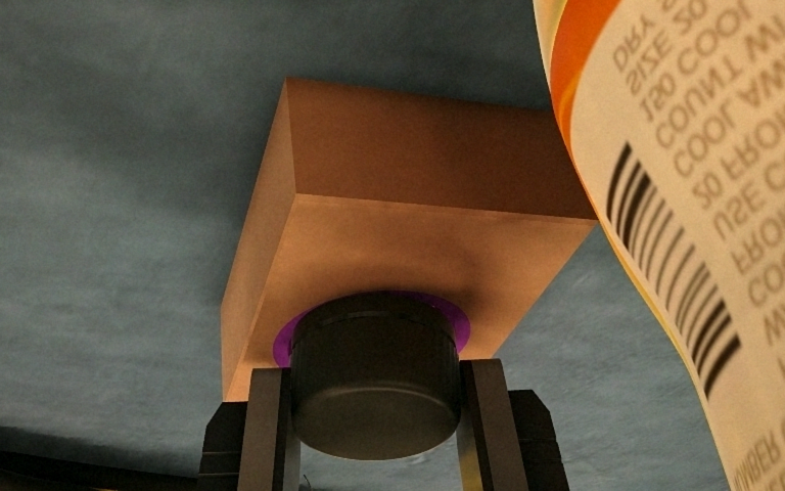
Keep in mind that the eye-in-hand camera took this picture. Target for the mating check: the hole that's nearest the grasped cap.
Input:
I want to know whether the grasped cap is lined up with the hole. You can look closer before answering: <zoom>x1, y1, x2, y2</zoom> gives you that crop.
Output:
<zoom>240, 141, 590, 491</zoom>
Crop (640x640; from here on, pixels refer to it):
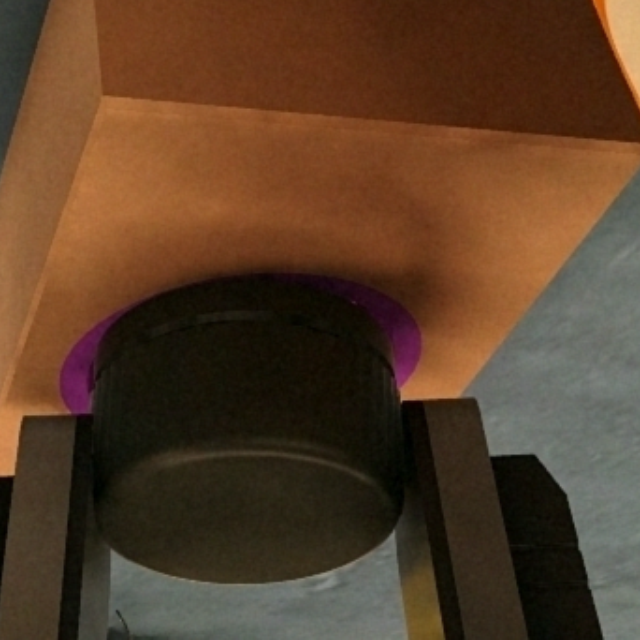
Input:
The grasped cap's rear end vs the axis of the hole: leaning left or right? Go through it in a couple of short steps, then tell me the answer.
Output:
Leading end at (244, 362)
10 mm back along its center line: (245, 453)
If it were straight, that would be at (257, 455)
The difference has a component of 11.2 px left
At about 10.73 px/mm, that's 11.2 / 10.73 = 1.0 mm
Its rear end leans asin(1.0 / 10) = 6° that way, so its leading end points right
So: Left
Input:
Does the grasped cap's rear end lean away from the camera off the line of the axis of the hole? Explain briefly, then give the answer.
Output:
Leading end at (244, 362)
10 mm back along its center line: (245, 453)
If it were straight, that would be at (257, 455)
The difference has a component of 2.9 px towards the camera
At about 4.69 px/mm, that's 2.9 / 4.69 = 0.6 mm
Its rear end leans asin(0.6 / 10) = 3° that way, so its leading end points away from the camera
So: No
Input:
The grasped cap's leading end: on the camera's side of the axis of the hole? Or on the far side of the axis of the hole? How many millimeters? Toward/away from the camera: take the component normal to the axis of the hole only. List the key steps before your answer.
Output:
Leading end at (244, 362), hole at (242, 371)
Gap along the axis ≈ 2.1 mm
Pushed straight in, it lands at (242, 343)
Its miss has a component of 27.8 px towards the camera
Scale that way ≈ 4.91 px/mm
Offset = 27.8 / 4.91 = 5.7 mm
So: Camera's side, 5.7 mm
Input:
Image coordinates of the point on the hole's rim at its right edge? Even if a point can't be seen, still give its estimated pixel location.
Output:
(395, 349)
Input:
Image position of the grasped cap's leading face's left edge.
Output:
(96, 369)
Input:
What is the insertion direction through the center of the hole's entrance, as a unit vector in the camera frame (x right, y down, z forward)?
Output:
[-0.13, -0.81, 0.57]
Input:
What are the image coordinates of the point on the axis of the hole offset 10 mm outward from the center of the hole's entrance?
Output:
(254, 461)
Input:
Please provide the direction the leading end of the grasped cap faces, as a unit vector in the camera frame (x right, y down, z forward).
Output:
[-0.02, -0.79, 0.62]
